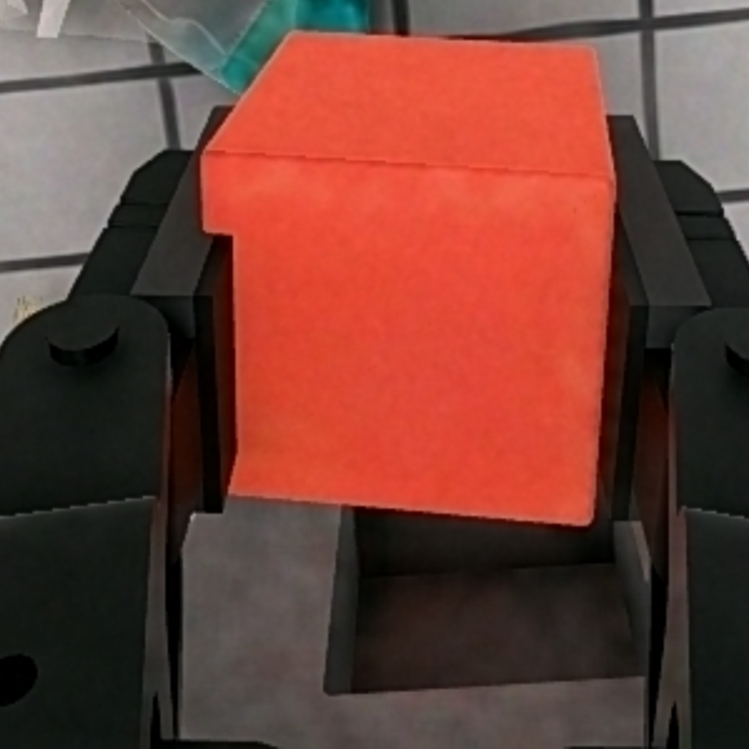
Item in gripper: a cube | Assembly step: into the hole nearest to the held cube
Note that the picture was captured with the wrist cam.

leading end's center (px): [418, 394]
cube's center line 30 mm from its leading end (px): [423, 135]
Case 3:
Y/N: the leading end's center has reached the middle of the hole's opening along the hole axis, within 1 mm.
no
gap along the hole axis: 31.1 mm
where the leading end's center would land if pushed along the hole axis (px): [437, 627]
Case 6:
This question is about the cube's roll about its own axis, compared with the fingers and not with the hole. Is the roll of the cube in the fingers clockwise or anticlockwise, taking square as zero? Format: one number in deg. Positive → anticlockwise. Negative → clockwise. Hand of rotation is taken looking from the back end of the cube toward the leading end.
-6
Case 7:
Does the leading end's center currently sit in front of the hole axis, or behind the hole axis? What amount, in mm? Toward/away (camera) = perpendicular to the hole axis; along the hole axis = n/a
in front, 10.3 mm
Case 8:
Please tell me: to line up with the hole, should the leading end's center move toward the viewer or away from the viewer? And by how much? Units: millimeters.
away, 10.3 mm
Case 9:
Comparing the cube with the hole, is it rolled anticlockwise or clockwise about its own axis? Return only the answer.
clockwise
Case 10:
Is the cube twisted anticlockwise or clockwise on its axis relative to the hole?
clockwise
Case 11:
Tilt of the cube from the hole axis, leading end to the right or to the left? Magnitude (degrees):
left, 5 degrees
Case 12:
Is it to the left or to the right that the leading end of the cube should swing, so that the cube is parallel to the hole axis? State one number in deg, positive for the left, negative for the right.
-5
